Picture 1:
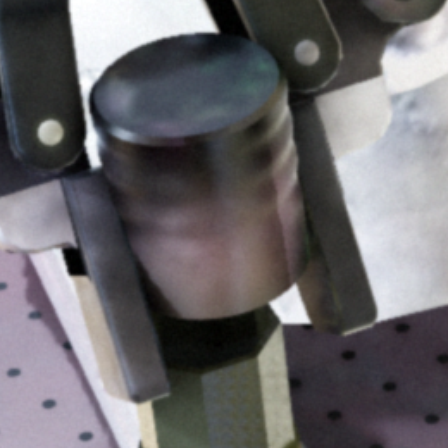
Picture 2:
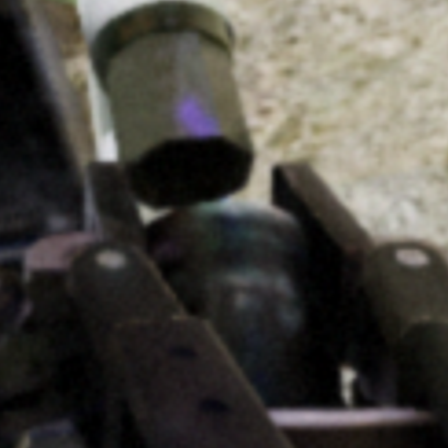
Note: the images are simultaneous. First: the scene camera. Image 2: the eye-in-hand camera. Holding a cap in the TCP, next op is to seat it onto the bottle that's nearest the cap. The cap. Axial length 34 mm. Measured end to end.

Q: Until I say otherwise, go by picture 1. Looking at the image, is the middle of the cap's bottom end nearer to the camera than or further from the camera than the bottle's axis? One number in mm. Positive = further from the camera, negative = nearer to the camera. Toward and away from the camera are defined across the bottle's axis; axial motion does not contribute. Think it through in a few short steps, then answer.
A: Picture 1: leading end at (214, 260), bottle at (202, 326)
Picture 2: leading end at (214, 248), bottle at (187, 175)
Let g be the gap along the axis, d the offset away from picture 1's camera, and s the offset to the right in picture 1
s ≈ 3.3 mm
In picture 1 it looks 10.3 mm out along the axis: 0.8 g + 0.6 d = 10.3
In picture 2 it looks 13.3 mm out along the axis: 0.84 g - 0.48 d + 0.27 s = 13.3
Solving: g = 14.0 mm, d = -1.4 mm
Answer: -1.4
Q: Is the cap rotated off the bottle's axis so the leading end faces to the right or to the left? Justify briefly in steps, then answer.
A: Leading end at (214, 260)
30 mm back along its center line: (189, 106)
If it were straight, that would be at (195, 105)
The difference has a component of 6.4 px to the left
At about 6.44 px/mm, that's 6.4 / 6.44 = 1.0 mm
Its back end leans asin(1.0 / 30) = 2° that way, so its leading end points to the right
Answer: Right
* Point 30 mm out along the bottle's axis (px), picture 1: (183, 176)
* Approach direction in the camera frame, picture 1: [0.11, 0.79, 0.60]
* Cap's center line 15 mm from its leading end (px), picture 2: (229, 328)
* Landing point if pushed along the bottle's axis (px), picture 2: (200, 182)
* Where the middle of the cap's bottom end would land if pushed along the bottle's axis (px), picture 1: (223, 329)
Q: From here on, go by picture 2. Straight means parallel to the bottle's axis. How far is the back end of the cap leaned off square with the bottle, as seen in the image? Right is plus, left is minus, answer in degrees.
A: -2°
